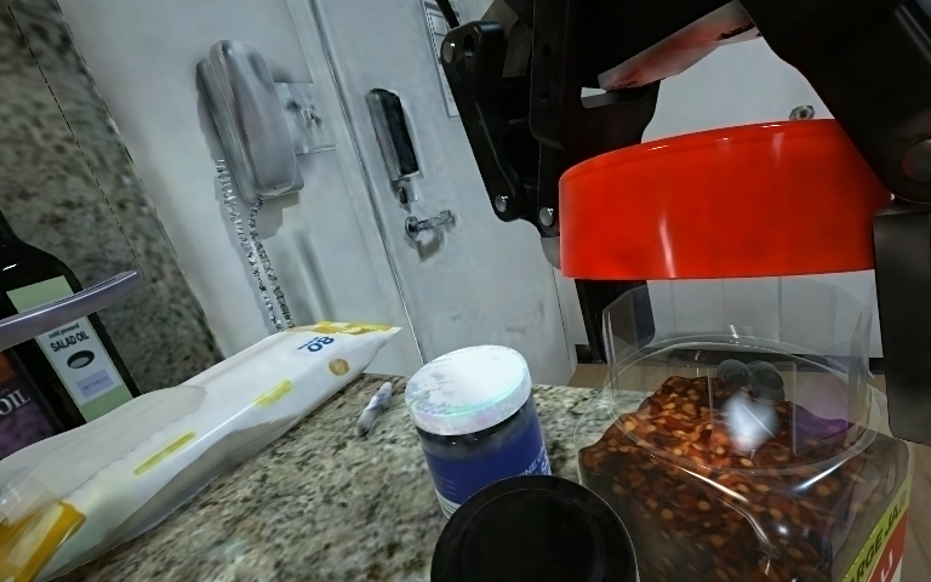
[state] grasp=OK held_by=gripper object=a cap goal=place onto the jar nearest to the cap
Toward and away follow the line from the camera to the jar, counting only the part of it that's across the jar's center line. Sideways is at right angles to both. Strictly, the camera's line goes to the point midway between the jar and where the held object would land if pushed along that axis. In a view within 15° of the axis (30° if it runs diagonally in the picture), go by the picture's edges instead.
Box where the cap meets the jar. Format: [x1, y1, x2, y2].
[360, 32, 910, 582]
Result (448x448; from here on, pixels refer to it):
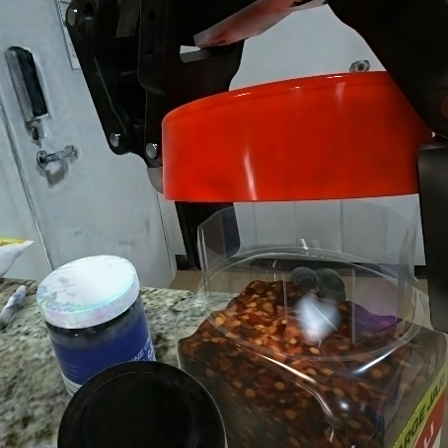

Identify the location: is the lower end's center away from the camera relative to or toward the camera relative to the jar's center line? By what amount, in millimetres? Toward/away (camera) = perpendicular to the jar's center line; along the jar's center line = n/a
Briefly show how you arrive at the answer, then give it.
Lower end at (276, 193), jar at (290, 226)
Gap along the axis ≈ 11.5 mm
Pushed straight on, it lands at (279, 234)
Its miss has a component of 7.3 px toward the camera
Scale that way ≈ 1.58 px/mm
Offset = 7.3 / 1.58 = 4.6 mm
=> toward, 4.6 mm

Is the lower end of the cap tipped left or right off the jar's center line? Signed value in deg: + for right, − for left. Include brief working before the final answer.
Lower end at (276, 193)
20 mm back along its center line: (275, 114)
If it were straight, that would be at (270, 115)
The difference has a component of 4.2 px right
At about 4.69 px/mm, that's 4.2 / 4.69 = 0.9 mm
Its upper end leans asin(0.9 / 20) = 3° that way, so its lower end points left
=> -3

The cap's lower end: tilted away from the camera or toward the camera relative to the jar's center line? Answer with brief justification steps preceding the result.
If it were straight, the cap would be seen about 70° from end-on
It's seen about 87° from end-on
Its upper end leans 87 - 70 = 17° away from the camera, so its lower end points toward the camera
=> toward
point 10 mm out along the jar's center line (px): (288, 192)
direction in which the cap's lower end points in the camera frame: [0.06, 1.00, 0.08]
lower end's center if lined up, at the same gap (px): (288, 187)
